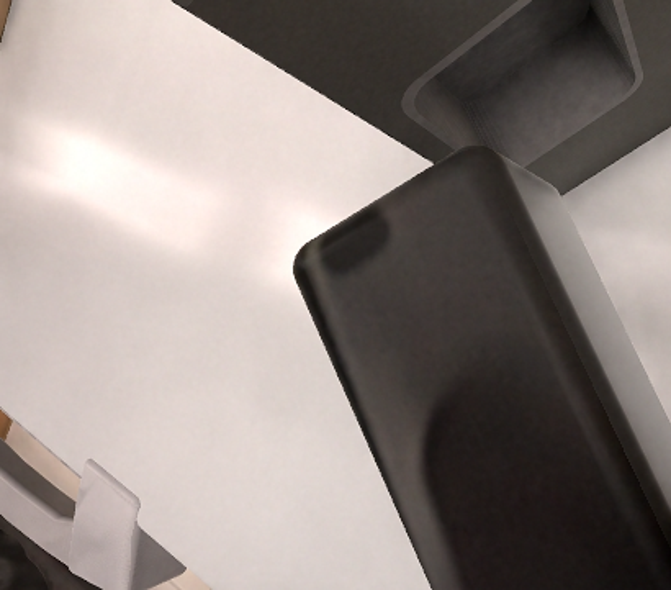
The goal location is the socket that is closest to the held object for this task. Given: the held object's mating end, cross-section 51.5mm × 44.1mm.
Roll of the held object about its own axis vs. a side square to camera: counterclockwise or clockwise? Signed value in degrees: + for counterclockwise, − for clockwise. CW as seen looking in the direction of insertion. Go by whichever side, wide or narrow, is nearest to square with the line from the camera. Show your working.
Across its leading end, its midline runs from [360, 254] to [517, 161]
Square to the camera, that would run from [344, 251] to [522, 171]
So it's rolled about 21° counterclockwise
Answer: 21

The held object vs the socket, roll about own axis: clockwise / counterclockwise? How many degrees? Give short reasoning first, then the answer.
Across its leading end, its midline runs from [360, 254] to [517, 161]
Matched to the socket, that would run from [360, 254] to [517, 161]
So it's rolled about 0°
Answer: 0 degrees

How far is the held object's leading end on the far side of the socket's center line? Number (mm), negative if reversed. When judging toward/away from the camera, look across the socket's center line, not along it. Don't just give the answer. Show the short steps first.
Leading end at [434, 210], socket at [538, 92]
Gap along the axis ≈ 23.6 mm
Pushed straight in, it lands at [392, 121]
Its miss has a component of 45.9 px closer to the camera
Scale that way ≈ 2.57 px/mm
Offset = 45.9 / 2.57 = 17.9 mm
Answer: -17.9

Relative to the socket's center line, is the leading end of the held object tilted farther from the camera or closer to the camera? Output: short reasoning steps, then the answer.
If it were straight, the held object would be seen about 64° from end-on
It's seen about 73° from end-on
Its tail end leans 73 - 64 = 9° farther from the camera, so its leading end points closer to the camera
Answer: closer

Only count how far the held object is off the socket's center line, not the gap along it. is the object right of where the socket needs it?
no

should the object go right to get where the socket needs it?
yes

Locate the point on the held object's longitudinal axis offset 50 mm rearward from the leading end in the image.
[538, 429]

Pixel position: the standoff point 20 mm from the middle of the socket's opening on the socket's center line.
[575, 157]

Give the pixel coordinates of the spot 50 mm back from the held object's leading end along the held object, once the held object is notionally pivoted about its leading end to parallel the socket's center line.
[540, 433]
